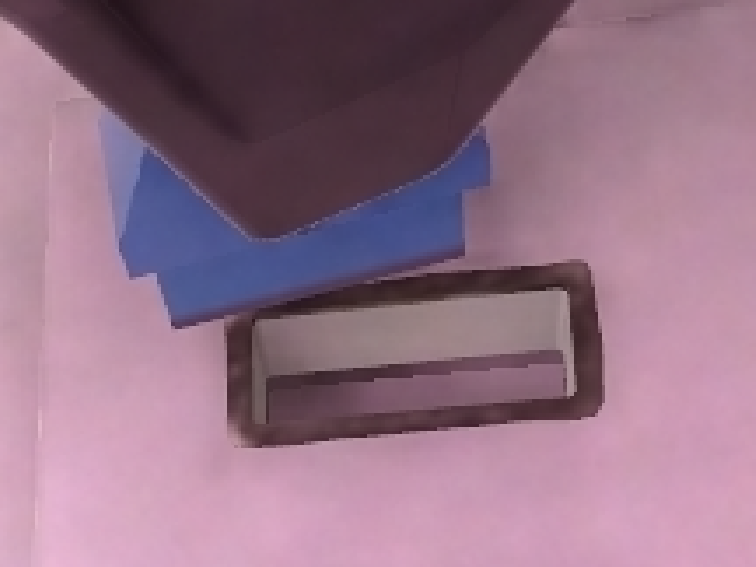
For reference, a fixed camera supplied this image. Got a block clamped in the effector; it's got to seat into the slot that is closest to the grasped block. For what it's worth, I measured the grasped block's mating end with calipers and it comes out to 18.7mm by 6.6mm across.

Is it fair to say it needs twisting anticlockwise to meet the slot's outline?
No
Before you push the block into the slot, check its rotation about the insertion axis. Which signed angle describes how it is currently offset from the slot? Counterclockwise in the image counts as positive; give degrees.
+10°
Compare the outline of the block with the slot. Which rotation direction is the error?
Counterclockwise
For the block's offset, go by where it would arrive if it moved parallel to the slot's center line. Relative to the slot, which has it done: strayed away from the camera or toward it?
away
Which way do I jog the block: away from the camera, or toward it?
toward
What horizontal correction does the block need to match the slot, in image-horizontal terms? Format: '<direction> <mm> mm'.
right 5 mm
